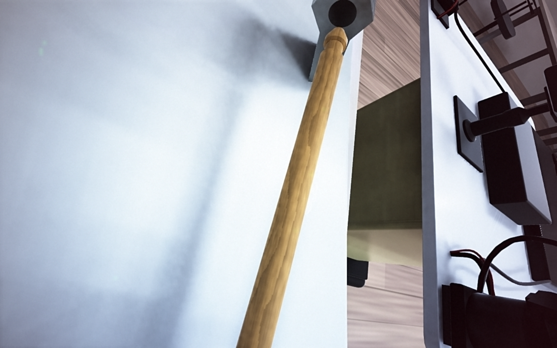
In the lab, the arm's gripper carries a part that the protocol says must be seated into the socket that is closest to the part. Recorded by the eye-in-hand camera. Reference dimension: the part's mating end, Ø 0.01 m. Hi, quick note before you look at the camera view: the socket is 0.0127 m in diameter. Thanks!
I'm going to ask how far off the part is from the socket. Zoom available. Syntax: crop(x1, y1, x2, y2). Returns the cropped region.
crop(270, 0, 390, 120)
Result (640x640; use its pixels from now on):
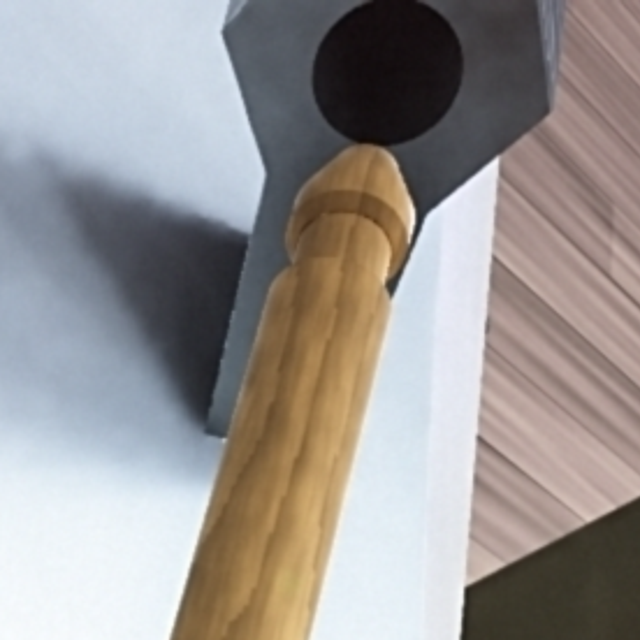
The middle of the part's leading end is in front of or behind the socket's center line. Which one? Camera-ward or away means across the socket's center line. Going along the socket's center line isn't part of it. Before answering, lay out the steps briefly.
Leading end at (364, 173), socket at (386, 75)
Gap along the axis ≈ 11.0 mm
Pushed straight in, it lands at (381, 88)
Its miss has a component of 12.9 px away from the viewer
Scale that way ≈ 11.75 px/mm
Offset = 12.9 / 11.75 = 1.1 mm
Answer: Behind
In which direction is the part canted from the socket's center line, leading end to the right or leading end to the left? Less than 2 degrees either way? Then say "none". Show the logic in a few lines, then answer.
Leading end at (364, 173)
30 mm back along its center line: (287, 462)
If it were straight, that would be at (312, 444)
The difference has a component of 21.9 px to the left
At about 13.29 px/mm, that's 21.9 / 13.29 = 1.6 mm
Its rear end leans asin(1.6 / 30) = 3° that way, so its leading end points to the right
Answer: Right
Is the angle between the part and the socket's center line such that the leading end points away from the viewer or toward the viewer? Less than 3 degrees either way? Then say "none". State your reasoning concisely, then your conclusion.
If it were straight, the part would be seen about 36° from end-on
It's seen about 40° from end-on
Its rear end leans 40 - 36 = 4° away from the viewer, so its leading end points toward the viewer
Answer: Toward
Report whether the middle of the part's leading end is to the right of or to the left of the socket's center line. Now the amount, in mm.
Left, 0.2 mm
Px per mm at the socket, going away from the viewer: 11.9
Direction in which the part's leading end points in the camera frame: [0.27, -0.91, 0.30]
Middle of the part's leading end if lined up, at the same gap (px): (369, 161)
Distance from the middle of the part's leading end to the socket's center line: 1.1 mm
